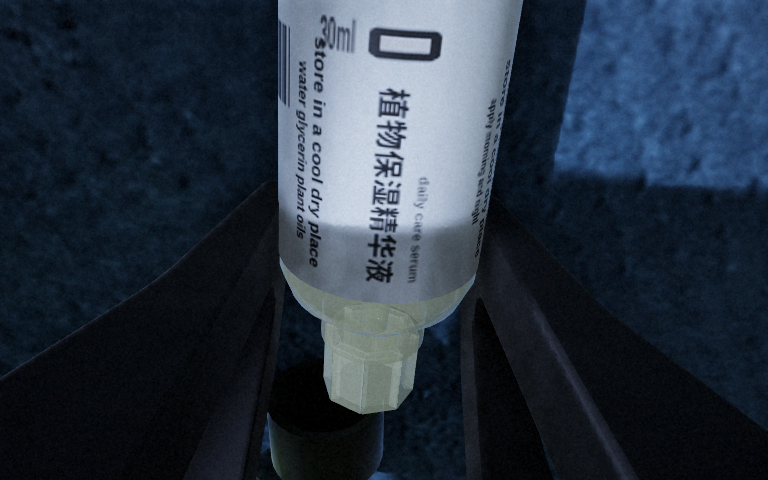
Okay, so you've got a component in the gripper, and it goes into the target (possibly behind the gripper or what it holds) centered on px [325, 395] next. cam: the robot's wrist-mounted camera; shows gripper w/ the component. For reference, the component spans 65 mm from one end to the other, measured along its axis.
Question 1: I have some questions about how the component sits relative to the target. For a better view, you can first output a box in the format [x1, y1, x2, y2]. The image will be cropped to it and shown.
[150, 90, 540, 480]
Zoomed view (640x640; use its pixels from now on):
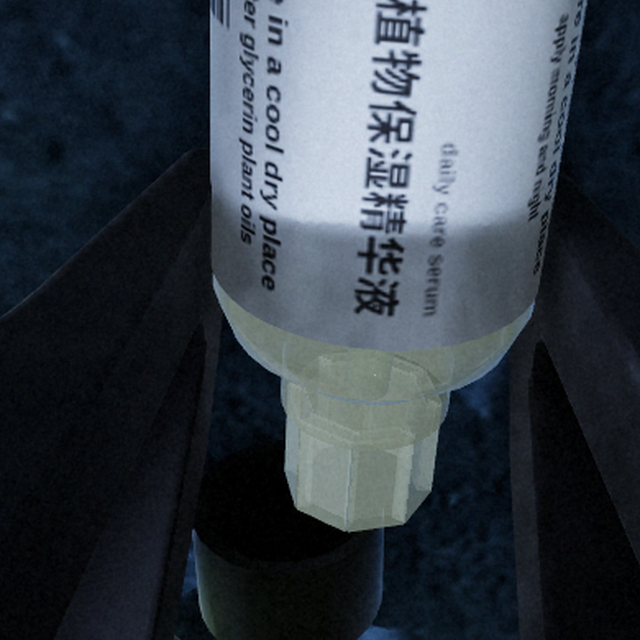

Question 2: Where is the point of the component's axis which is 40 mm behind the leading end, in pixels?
(390, 79)

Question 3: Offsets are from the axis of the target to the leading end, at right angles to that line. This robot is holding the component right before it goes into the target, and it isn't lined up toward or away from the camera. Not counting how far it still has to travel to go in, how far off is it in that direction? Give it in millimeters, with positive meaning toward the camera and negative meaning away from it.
-0.9 mm

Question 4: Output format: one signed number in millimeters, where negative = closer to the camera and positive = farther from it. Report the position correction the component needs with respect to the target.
-0.9

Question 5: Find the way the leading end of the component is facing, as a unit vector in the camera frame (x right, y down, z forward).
[-0.07, 0.87, 0.48]

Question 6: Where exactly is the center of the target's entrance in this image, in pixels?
(287, 501)

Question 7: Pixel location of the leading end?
(357, 480)

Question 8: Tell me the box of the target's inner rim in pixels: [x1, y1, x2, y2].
[204, 448, 369, 562]

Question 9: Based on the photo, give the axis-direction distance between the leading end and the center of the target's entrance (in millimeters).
1.5 mm

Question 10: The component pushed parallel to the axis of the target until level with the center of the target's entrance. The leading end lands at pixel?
(357, 492)
